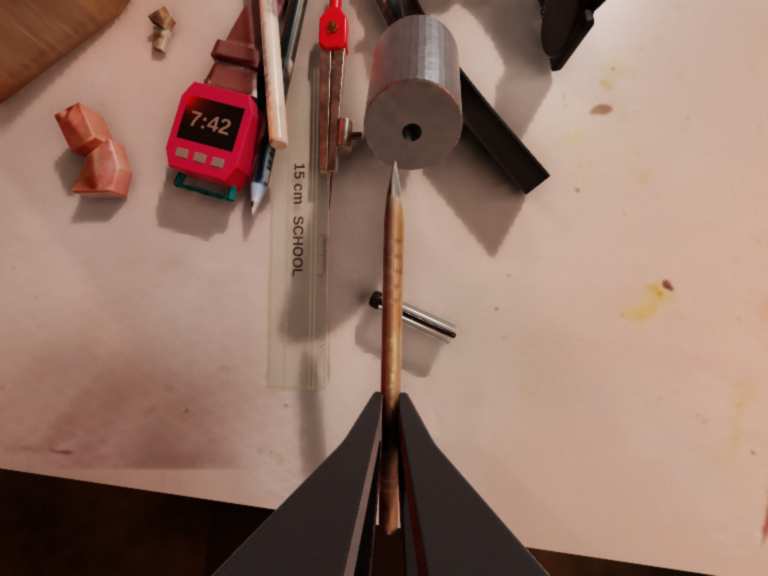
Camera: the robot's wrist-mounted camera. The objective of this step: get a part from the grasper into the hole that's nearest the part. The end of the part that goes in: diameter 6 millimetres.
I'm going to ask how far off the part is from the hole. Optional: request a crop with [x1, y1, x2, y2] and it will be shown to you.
[310, 110, 470, 270]
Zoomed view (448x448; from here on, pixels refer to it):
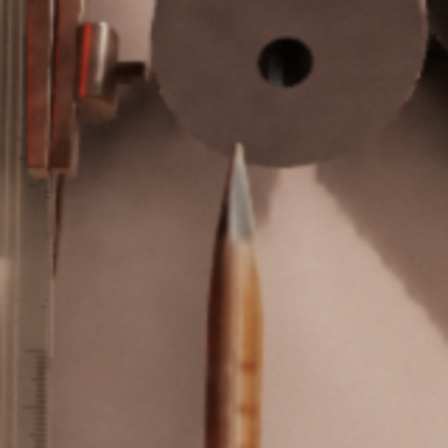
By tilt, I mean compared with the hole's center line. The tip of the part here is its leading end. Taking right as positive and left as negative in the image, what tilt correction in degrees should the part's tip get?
2°
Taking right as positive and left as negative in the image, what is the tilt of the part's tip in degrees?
-2°
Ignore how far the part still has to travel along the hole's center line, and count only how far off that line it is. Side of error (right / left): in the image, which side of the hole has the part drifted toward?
Left
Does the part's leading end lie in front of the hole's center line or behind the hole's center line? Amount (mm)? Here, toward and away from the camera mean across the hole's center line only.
In front, 0.5 mm
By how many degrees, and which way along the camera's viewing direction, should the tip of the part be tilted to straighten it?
26° away from the camera
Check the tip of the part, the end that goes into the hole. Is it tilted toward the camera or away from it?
Toward the camera
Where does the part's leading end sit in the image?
[237, 144]
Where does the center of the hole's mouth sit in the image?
[285, 63]
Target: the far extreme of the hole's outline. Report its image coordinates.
[283, 87]
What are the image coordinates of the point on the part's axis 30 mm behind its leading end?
[232, 387]
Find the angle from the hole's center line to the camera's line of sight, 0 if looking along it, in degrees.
38°
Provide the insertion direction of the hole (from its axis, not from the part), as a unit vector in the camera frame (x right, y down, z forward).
[0.07, -0.92, 0.38]
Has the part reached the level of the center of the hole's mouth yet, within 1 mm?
No
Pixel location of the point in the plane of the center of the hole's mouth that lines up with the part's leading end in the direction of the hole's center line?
[243, 58]
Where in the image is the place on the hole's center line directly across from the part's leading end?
[282, 149]
